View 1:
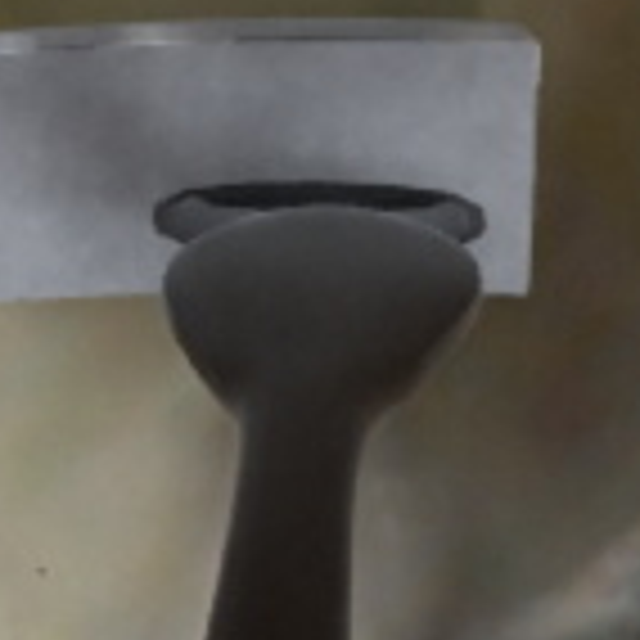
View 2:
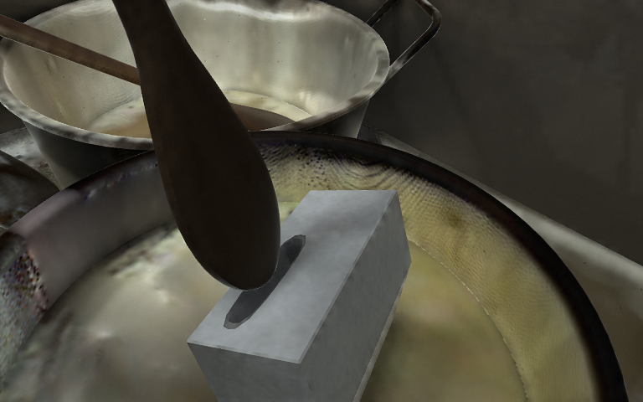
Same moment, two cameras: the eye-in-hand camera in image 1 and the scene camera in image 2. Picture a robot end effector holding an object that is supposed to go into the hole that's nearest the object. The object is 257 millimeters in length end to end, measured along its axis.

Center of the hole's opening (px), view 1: [318, 217]
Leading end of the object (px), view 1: [330, 218]
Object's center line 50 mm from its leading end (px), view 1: [319, 340]
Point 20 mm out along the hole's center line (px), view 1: [315, 247]
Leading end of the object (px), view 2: [265, 279]
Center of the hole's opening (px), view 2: [268, 276]
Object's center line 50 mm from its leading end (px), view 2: [195, 129]
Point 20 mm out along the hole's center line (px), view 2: [247, 222]
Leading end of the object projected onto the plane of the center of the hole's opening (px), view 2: [265, 279]
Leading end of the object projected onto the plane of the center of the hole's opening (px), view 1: [330, 218]
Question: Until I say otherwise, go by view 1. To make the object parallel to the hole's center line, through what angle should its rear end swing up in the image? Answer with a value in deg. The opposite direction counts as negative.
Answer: +5
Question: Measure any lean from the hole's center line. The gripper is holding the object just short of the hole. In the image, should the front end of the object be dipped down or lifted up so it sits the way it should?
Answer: down
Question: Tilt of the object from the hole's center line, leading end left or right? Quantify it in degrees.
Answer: Right, 1 degree
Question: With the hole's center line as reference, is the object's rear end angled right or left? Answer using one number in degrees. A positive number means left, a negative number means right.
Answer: +1
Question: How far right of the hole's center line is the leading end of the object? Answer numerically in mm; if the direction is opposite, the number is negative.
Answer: +2
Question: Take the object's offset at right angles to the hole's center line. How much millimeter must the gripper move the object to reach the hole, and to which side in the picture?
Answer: 2 mm to the left
